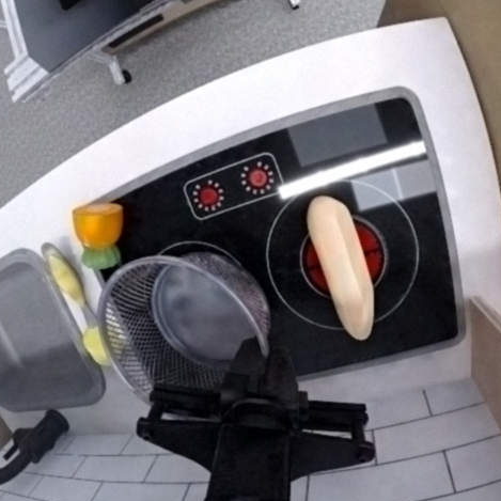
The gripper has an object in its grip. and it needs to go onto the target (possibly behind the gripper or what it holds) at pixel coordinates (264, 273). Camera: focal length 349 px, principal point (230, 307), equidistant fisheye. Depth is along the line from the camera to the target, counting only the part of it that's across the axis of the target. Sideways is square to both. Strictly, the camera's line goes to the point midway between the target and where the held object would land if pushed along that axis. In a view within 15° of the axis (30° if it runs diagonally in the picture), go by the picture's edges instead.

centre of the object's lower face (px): (209, 311)
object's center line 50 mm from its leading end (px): (174, 351)
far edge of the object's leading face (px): (188, 352)
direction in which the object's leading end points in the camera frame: [0.35, -0.43, 0.83]
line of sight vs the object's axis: 36 degrees
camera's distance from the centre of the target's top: 25.0 cm
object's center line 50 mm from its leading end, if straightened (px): (184, 349)
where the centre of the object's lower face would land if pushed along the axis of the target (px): (221, 294)
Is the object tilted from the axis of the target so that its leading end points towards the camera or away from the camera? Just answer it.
towards
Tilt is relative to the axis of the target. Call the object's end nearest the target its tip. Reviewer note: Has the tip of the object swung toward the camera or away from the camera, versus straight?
The tip has swung 6° toward the camera.
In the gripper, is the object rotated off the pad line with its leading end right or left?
right
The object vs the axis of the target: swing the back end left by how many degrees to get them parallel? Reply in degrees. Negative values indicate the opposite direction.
-5
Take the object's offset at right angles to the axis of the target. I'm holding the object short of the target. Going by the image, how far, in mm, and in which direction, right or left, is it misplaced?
19.2 mm, left
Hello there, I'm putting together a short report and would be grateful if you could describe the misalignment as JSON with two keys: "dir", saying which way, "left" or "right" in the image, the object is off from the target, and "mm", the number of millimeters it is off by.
{"dir": "left", "mm": 19.2}
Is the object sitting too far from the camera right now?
Yes
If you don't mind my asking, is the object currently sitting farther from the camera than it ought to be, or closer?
farther
